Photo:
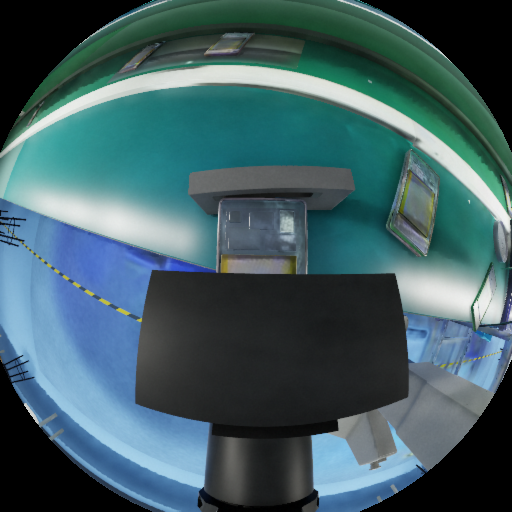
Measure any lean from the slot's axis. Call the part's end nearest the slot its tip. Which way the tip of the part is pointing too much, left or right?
It points too much to the right.

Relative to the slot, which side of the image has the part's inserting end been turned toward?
Right

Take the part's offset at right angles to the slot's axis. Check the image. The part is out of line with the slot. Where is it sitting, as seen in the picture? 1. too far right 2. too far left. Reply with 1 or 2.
2

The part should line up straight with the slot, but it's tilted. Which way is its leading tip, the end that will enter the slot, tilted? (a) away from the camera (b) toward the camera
b
